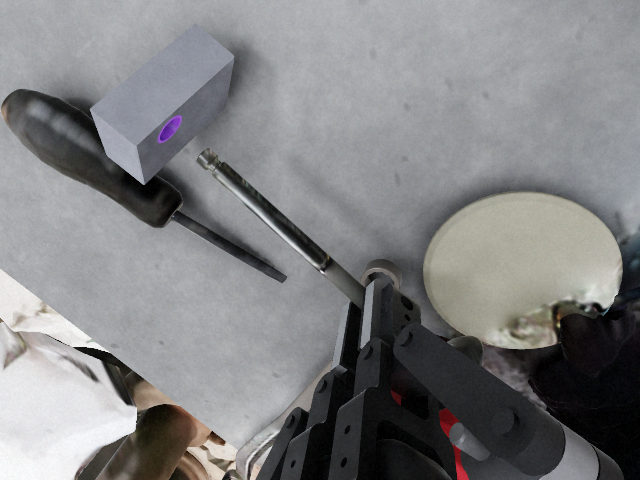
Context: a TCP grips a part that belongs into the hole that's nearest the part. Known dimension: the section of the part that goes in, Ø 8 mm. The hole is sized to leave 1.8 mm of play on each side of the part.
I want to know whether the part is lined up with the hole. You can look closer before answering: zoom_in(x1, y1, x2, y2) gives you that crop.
zoom_in(130, 80, 280, 230)
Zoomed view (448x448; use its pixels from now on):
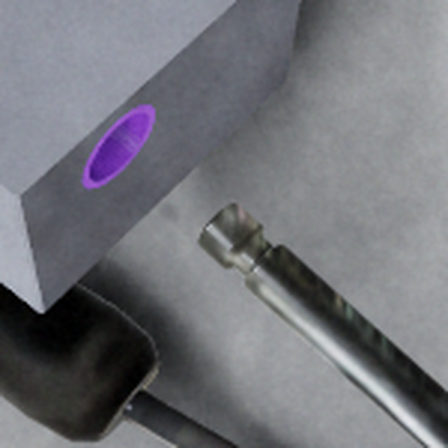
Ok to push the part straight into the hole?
No. Swing the part's tail end 3° up in the image, pivoting on its leading end. Then slide it straight in.
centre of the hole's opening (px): (119, 147)
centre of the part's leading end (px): (217, 223)
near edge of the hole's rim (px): (107, 137)
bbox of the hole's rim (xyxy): [89, 112, 148, 181]
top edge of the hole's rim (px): (146, 114)
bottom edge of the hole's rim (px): (91, 180)
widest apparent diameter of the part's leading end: 59 px
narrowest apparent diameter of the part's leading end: 16 px
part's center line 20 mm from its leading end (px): (327, 322)
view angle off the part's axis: 75°
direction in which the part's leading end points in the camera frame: [-0.74, -0.67, -0.05]
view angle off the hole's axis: 71°
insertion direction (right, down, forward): [-0.77, -0.63, -0.07]
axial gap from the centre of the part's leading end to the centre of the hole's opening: 16.5 mm
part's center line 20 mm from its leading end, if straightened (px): (332, 317)
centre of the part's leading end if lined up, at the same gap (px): (215, 225)
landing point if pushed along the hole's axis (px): (120, 144)
